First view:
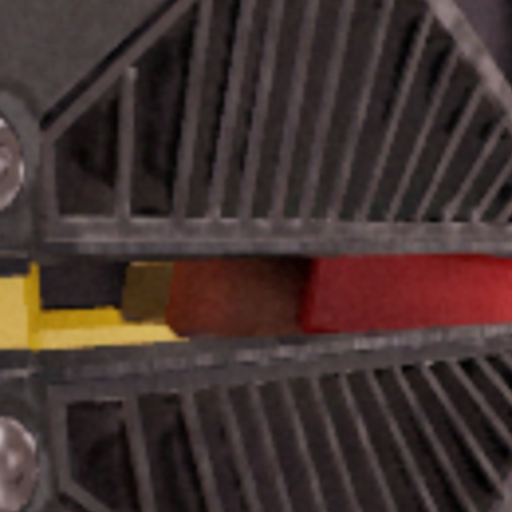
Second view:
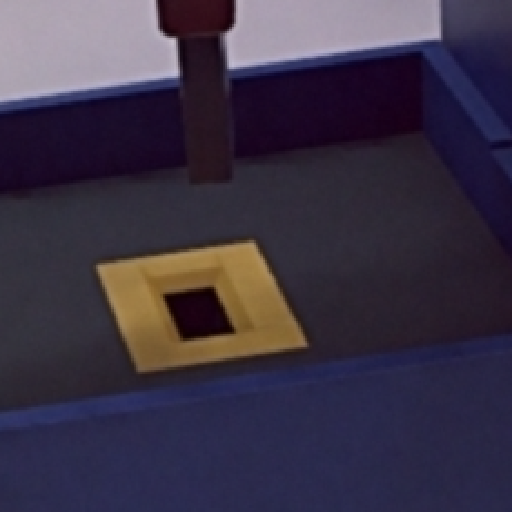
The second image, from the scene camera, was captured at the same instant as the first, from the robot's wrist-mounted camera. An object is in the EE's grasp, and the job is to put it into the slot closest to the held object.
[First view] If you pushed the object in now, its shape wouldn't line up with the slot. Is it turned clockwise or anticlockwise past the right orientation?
It's turned clockwise past it.
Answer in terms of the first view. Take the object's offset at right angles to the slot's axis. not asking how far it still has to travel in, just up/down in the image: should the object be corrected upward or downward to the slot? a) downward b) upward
b
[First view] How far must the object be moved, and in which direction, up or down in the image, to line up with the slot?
2 mm up
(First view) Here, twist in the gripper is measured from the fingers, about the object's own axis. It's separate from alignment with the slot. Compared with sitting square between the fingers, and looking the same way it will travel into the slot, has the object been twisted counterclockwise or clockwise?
clockwise
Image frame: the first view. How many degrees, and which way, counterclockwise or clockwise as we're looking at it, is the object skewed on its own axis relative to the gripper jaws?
12 degrees clockwise
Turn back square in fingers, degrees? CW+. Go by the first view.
-12°
